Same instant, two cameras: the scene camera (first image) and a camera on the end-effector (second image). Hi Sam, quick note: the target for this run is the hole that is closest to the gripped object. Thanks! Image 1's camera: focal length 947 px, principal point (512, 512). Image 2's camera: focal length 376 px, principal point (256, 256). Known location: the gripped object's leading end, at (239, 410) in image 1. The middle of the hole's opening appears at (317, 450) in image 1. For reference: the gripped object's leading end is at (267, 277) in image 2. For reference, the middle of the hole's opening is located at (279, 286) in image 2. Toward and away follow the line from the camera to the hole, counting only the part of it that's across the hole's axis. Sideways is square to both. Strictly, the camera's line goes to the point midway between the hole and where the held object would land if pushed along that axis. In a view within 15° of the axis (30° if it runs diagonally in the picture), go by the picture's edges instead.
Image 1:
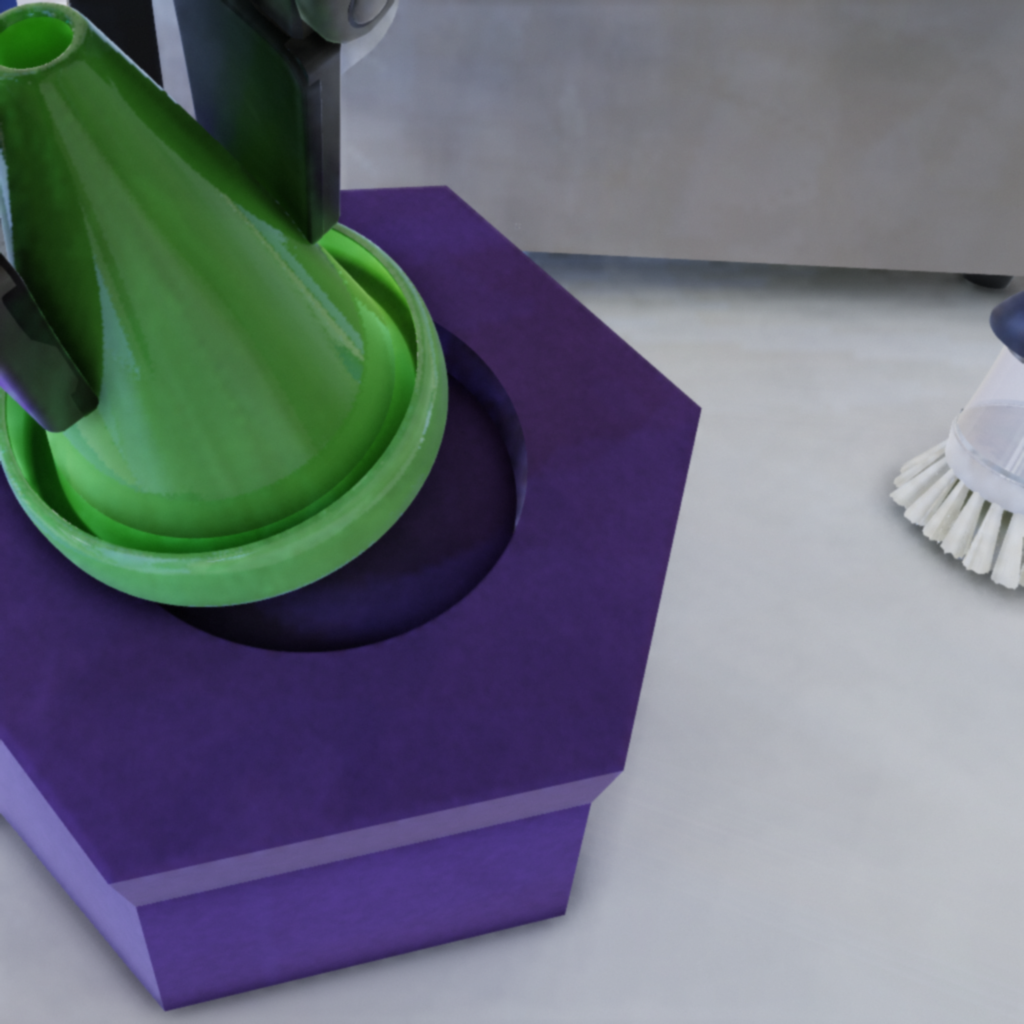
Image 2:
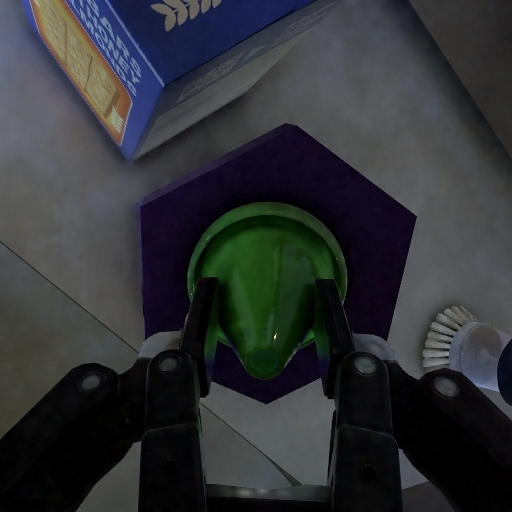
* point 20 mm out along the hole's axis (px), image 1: (315, 380)
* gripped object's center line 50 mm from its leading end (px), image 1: (118, 187)
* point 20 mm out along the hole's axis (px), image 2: (289, 306)
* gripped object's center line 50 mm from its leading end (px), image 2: (266, 331)
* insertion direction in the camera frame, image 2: [-0.15, -0.37, 0.91]
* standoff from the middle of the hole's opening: 9 mm
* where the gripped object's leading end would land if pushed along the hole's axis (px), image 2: (263, 269)
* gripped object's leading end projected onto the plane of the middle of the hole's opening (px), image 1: (243, 442)

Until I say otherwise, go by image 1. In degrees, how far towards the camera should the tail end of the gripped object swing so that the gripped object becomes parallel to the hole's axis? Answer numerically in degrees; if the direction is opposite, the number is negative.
-3

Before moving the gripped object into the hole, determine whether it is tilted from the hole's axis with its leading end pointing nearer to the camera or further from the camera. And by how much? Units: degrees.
further, 3 degrees

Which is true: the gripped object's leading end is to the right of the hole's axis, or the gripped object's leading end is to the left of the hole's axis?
left

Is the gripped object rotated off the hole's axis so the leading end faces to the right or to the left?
right

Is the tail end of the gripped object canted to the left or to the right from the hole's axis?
left

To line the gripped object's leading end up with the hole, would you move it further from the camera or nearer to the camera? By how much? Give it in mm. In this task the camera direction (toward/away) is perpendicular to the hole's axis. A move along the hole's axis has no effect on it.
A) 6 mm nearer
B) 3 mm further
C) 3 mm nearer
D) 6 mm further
C
